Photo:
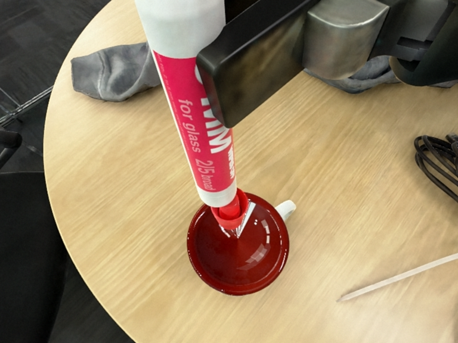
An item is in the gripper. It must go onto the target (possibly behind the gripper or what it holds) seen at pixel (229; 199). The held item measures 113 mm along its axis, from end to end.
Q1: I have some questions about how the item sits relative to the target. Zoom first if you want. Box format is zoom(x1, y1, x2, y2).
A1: zoom(170, 140, 270, 240)
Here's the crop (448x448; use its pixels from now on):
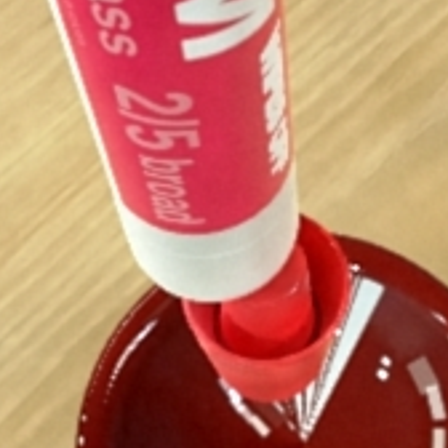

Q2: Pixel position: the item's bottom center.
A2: (213, 225)

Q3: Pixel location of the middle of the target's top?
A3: (265, 266)

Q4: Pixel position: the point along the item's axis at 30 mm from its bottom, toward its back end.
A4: (185, 79)

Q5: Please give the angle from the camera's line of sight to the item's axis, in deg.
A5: 25.0°

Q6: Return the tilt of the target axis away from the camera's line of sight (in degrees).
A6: 19.6°

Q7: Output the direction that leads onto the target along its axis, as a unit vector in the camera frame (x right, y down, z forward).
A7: [0.02, 0.43, 0.90]

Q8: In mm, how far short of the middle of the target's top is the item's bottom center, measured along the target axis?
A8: 2 mm

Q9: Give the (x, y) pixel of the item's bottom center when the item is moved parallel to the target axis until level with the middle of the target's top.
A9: (214, 230)

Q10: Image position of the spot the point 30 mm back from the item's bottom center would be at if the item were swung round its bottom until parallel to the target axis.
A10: (192, 95)

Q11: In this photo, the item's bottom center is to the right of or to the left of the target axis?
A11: Left

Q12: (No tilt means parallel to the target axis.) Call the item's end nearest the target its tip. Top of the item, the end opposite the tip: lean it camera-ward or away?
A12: Camera-ward

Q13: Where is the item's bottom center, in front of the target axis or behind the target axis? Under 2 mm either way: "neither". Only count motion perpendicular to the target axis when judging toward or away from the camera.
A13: Behind

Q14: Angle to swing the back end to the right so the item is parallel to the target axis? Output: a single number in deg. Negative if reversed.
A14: 0.9

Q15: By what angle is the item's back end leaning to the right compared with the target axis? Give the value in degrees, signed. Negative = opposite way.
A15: -0.9

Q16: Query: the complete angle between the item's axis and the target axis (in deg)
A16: 3.2°
